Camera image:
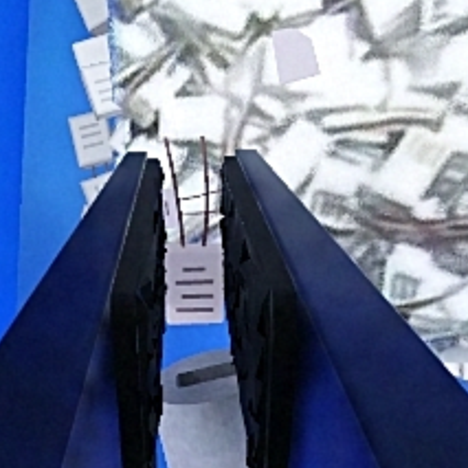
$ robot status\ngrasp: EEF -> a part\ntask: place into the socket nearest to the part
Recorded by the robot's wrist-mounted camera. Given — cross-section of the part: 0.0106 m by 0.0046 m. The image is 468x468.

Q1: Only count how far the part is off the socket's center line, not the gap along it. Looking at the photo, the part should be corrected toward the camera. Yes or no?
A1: No
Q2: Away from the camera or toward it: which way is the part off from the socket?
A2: toward
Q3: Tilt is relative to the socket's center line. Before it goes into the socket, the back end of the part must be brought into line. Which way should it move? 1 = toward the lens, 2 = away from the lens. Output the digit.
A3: 2
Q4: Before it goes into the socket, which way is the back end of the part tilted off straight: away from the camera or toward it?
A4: The back end is tilted 14° toward the camera.
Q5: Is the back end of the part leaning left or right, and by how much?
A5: Right, 11°
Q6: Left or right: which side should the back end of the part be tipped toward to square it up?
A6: Left
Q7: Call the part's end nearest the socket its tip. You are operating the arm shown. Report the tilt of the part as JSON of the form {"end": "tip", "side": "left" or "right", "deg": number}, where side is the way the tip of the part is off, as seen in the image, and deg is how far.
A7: {"end": "tip", "side": "left", "deg": 11}
